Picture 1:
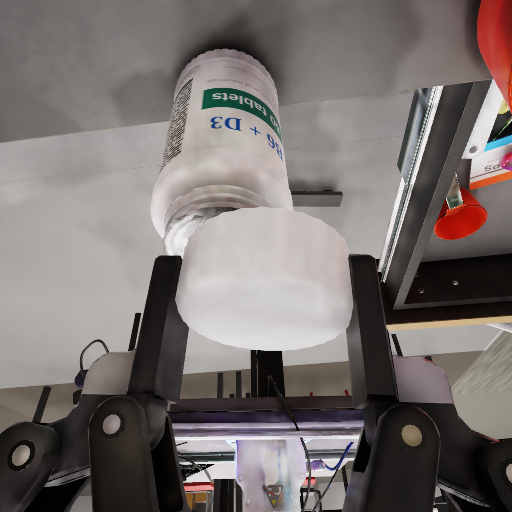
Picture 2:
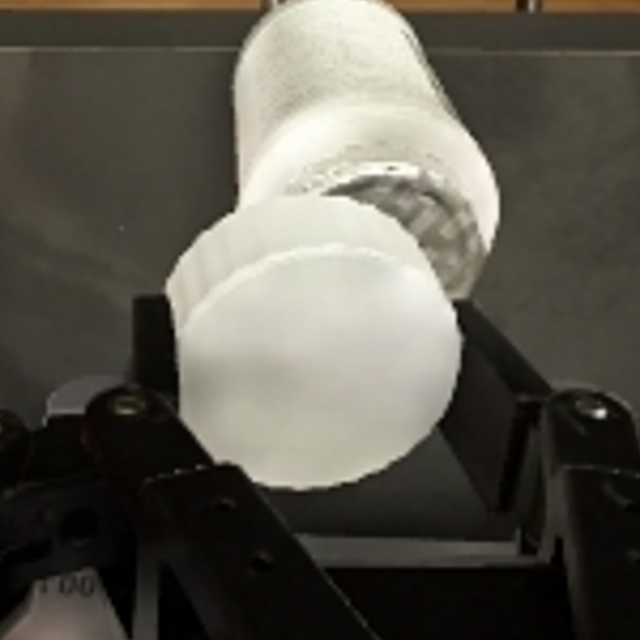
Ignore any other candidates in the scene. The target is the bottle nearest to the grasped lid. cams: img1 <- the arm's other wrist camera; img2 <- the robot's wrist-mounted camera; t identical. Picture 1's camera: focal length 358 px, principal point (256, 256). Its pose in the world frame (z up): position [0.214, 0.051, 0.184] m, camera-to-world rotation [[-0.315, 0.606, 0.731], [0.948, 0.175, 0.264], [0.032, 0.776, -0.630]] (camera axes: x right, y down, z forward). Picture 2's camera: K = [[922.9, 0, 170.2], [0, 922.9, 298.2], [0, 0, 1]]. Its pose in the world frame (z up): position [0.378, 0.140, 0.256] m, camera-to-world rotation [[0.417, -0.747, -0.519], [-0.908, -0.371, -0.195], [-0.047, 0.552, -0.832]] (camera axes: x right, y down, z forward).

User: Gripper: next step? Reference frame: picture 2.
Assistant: Tilt the grasped lid's back end 6° to the left, pivoting on its leading end. Move the grasped lid 16.4 mm to the right and 1.3 mm toward the viewer. Then push it straight on.
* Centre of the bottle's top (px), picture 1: (222, 249)
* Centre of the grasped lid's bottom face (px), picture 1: (266, 263)
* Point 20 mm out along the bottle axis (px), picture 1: (220, 298)
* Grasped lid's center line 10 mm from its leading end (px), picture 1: (265, 290)
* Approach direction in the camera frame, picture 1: [-0.03, -0.78, 0.63]
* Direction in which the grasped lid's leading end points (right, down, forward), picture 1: [0.06, -0.81, 0.58]
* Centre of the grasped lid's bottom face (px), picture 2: (296, 319)
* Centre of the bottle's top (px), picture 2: (376, 263)
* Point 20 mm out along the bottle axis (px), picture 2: (391, 323)
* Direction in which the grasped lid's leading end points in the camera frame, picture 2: [-0.05, -0.51, 0.86]
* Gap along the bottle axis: 11.8 mm
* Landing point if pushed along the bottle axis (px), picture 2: (292, 284)
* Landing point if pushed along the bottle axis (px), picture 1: (265, 235)

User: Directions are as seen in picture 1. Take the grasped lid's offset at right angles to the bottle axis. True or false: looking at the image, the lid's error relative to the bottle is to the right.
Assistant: True
